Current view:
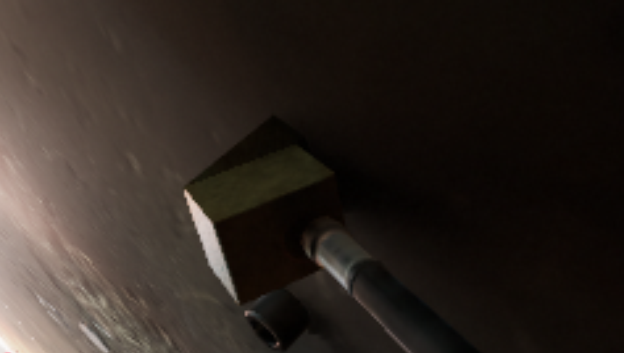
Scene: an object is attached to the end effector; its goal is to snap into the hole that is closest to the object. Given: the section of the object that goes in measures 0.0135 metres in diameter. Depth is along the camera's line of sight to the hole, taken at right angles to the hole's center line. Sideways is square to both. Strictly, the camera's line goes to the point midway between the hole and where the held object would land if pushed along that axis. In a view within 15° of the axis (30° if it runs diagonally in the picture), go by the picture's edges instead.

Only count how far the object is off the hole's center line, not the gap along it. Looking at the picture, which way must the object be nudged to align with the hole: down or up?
Down
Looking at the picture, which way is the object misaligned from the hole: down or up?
Up
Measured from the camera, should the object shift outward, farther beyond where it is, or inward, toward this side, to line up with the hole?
Inward
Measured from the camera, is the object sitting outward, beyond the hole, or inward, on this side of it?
Outward
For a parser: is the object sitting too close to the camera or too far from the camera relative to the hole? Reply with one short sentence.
It is too far from the camera.
